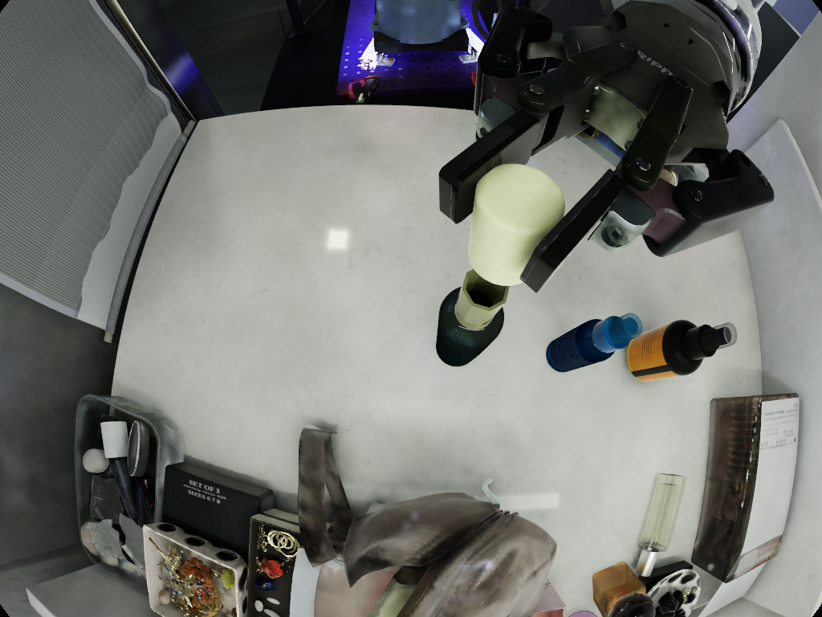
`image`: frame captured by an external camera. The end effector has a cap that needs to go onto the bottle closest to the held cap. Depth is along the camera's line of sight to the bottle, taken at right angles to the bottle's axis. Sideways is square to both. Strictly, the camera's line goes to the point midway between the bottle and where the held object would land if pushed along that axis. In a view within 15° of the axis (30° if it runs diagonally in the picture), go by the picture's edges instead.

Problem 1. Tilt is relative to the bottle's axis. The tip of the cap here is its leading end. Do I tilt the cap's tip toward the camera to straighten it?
No.
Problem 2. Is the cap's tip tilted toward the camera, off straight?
Yes.
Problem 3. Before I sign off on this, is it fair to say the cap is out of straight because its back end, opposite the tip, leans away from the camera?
Yes
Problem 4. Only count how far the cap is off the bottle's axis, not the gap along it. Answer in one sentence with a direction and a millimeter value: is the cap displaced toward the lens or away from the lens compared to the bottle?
It is displaced 3 mm away from the lens.
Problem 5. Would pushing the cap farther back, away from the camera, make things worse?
Yes
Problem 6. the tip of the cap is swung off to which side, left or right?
right
